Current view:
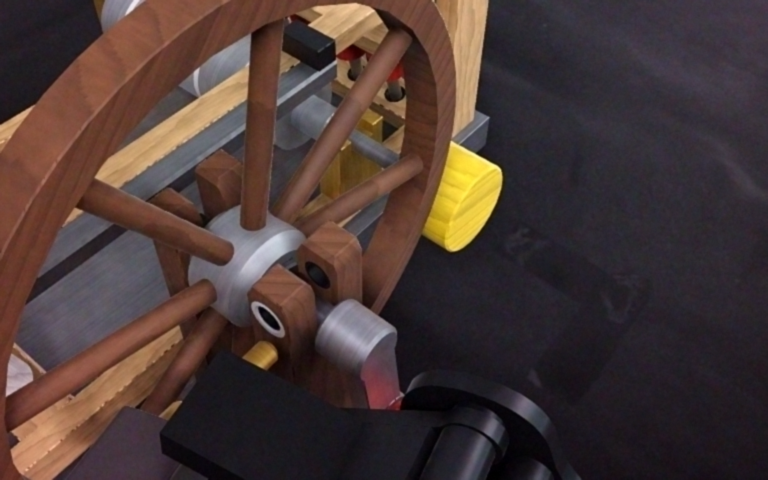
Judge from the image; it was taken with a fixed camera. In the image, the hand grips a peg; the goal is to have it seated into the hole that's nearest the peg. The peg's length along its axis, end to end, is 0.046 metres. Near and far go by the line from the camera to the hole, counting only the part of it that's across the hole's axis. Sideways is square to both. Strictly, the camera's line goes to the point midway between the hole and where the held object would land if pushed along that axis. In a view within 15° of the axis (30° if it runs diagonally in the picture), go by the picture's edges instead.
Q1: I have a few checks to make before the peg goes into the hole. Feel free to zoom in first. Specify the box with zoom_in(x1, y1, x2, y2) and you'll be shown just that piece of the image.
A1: zoom_in(230, 280, 330, 380)
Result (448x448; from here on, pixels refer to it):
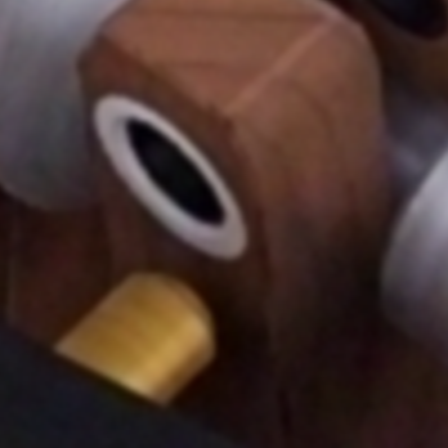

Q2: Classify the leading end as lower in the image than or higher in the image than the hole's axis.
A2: lower
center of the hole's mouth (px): (172, 176)
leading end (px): (185, 303)
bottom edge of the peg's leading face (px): (225, 345)
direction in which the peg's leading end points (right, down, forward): [0.62, -0.60, 0.51]
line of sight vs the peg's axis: 70°
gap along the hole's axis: 3.2 mm
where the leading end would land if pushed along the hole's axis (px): (236, 255)
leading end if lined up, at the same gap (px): (120, 224)
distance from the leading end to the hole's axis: 4.5 mm
